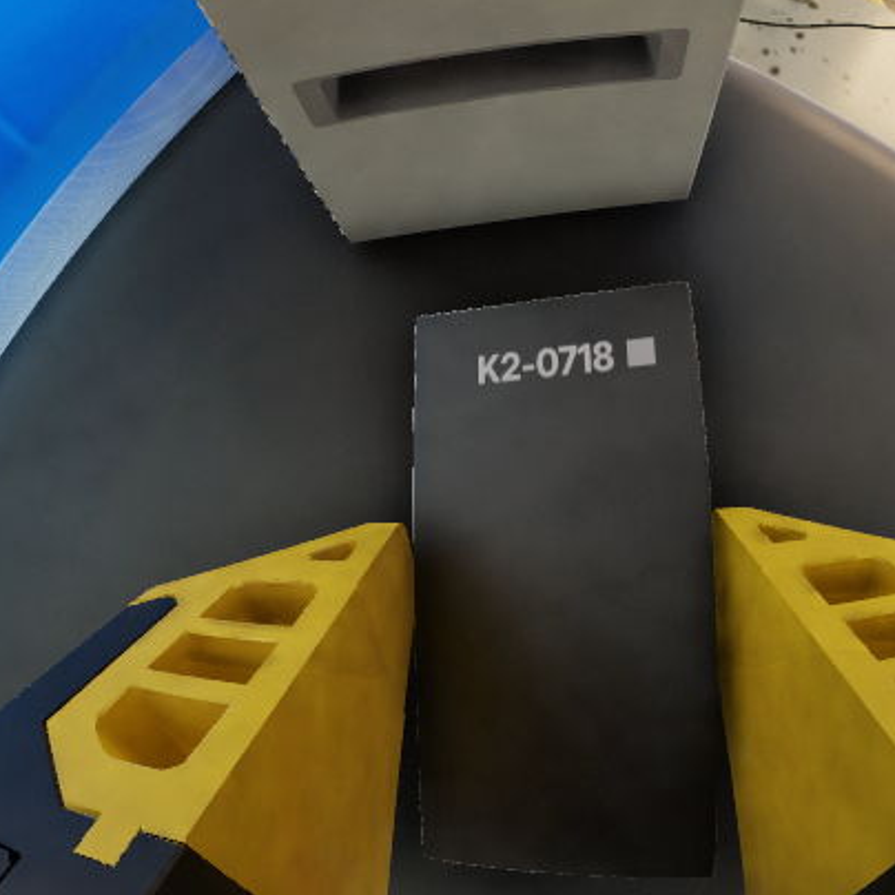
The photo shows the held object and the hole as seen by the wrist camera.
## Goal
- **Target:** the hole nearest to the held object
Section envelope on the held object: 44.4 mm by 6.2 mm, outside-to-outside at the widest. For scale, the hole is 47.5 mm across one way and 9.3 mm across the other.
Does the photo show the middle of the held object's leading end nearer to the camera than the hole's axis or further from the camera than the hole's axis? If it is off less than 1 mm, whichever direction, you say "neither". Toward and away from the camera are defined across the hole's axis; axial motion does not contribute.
Further

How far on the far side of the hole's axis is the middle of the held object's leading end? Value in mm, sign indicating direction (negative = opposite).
27.8
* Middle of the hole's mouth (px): (492, 73)

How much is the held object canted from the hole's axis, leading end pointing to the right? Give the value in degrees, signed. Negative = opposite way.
4.9

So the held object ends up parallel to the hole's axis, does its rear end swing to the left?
No
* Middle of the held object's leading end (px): (549, 304)
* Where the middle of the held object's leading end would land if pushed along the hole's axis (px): (531, 175)

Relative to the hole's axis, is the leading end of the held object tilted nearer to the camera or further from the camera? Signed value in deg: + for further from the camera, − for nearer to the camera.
0.0

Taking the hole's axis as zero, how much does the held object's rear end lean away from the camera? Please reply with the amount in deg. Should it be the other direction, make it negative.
0.0

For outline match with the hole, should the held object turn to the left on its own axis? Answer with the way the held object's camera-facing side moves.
No

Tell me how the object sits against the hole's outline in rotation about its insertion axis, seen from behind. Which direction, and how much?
Counterclockwise, 12.8 degrees

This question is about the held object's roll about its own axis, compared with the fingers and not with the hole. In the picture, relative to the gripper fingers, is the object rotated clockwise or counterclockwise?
It's rotated counterclockwise.

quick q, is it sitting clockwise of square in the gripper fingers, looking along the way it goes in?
no
